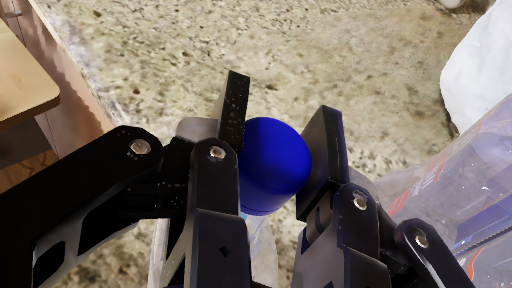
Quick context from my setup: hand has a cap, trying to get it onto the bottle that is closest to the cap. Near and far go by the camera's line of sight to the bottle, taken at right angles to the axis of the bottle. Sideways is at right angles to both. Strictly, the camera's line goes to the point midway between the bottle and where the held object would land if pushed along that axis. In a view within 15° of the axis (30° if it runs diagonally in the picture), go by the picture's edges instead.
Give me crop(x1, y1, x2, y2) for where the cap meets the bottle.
crop(210, 130, 350, 270)
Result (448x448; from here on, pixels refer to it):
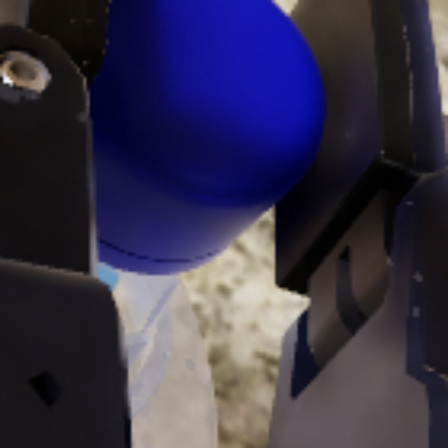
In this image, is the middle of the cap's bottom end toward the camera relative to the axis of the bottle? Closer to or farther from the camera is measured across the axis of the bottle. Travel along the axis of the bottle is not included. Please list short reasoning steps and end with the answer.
Leading end at [135, 155], bottle at [88, 266]
Gap along the axis ≈ 25.6 mm
Pushed straight on, it lands at [88, 249]
Its miss has a component of 15.2 px away from the camera
Scale that way ≈ 7.05 px/mm
Offset = 15.2 / 7.05 = 2.2 mm
Final answer: No
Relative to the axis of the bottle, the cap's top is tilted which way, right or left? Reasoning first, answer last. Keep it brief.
Leading end at [135, 155]
20 mm back along its center line: [209, 63]
If it were straight, that would be at [182, 60]
The difference has a component of 25.9 px right
At about 9.96 px/mm, that's 25.9 / 9.96 = 2.6 mm
Its top leans asin(2.6 / 20) = 7° that way, so its leading end points left
Final answer: Right
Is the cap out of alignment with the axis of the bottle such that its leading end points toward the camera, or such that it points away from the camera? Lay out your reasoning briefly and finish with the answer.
Leading end at [135, 155]
20 mm back along its center line: [209, 63]
If it were straight, that would be at [182, 60]
The difference has a component of 10.7 px away from the camera
At about 7.96 px/mm, that's 10.7 / 7.96 = 1.3 mm
Its top leans asin(1.3 / 20) = 4° that way, so its leading end points toward the camera
Final answer: Toward
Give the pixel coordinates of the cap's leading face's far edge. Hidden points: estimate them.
[179, 66]
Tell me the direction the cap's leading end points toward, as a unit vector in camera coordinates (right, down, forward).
[-0.38, 0.53, 0.76]
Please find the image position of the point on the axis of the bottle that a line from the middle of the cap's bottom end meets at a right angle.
[136, 174]
